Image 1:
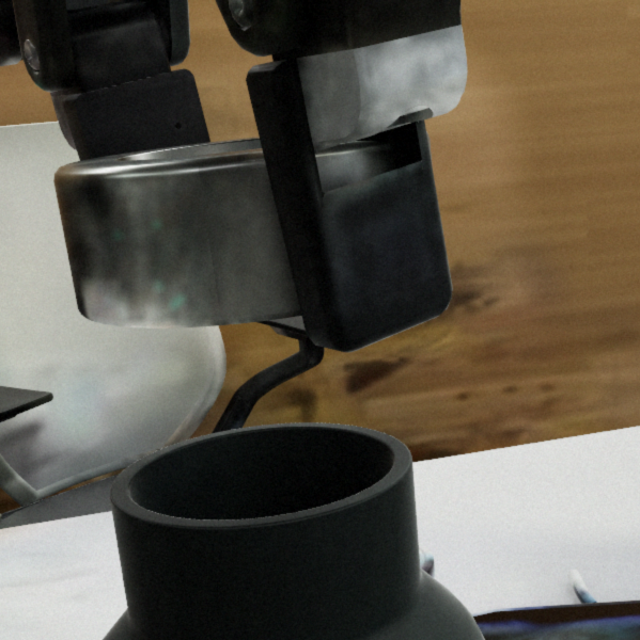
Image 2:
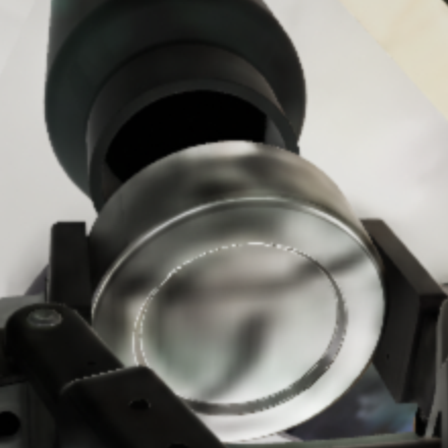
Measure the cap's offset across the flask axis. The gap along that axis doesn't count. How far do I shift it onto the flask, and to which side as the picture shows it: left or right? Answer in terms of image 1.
3.3 mm to the left

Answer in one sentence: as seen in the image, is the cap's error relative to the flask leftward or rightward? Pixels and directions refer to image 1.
Its error is rightward.

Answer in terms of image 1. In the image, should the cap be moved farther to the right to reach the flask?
No

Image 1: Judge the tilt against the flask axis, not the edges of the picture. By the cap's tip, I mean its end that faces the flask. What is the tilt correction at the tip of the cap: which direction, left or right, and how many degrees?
Left, 2°

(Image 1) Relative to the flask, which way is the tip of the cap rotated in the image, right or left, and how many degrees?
Right, 2 degrees

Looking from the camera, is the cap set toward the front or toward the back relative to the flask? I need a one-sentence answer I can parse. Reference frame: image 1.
It is set toward the back.

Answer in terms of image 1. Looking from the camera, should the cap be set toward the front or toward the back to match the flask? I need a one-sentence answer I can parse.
It should be set toward the front.
